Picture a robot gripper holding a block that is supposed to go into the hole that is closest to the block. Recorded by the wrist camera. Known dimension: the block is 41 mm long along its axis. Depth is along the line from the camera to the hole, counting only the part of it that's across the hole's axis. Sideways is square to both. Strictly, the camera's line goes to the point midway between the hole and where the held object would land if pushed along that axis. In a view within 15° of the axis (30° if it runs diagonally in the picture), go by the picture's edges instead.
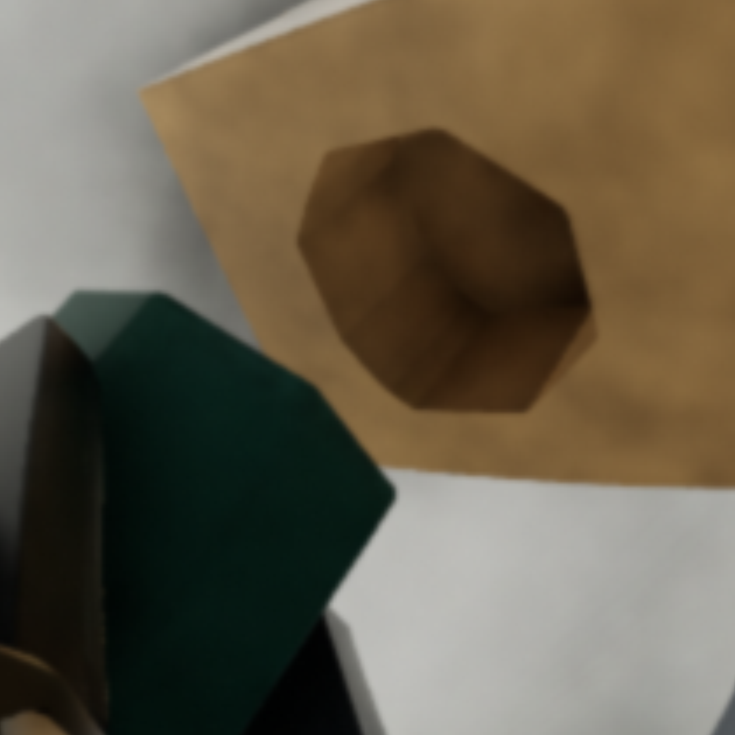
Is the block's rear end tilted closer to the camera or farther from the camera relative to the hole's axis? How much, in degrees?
11° farther
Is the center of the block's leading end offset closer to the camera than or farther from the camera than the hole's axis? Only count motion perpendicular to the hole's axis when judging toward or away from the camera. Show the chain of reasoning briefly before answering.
Leading end at [235, 415], hole at [437, 291]
Gap along the axis ≈ 28.9 mm
Pushed straight in, it lands at [383, 274]
Its miss has a component of 24.2 px farther from the camera
Scale that way ≈ 5.66 px/mm
Offset = 24.2 / 5.66 = 4.3 mm
Answer: Farther
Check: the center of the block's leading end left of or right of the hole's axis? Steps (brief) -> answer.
Leading end at [235, 415], hole at [437, 291]
Gap along the axis ≈ 28.9 mm
Pushed straight in, it lands at [383, 274]
Its miss has a component of 50.9 px left
Scale that way ≈ 8.09 px/mm
Offset = 50.9 / 8.09 = 6.3 mm
Answer: Left
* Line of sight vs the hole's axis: 45°
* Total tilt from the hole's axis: 14°
